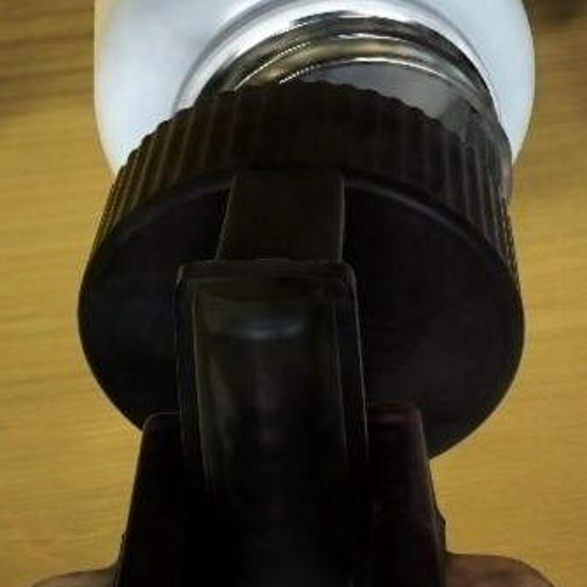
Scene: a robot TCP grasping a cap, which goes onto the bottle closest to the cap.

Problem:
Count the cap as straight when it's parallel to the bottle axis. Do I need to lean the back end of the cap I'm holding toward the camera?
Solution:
Yes.
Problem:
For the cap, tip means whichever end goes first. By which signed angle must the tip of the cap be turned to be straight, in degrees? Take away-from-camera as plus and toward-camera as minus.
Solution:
+2°
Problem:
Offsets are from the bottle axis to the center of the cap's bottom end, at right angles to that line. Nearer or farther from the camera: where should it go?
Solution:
farther
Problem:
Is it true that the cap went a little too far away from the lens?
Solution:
No
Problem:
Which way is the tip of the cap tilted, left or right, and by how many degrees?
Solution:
Right, 11 degrees
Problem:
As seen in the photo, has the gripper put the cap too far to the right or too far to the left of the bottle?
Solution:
It has put it too far to the left.
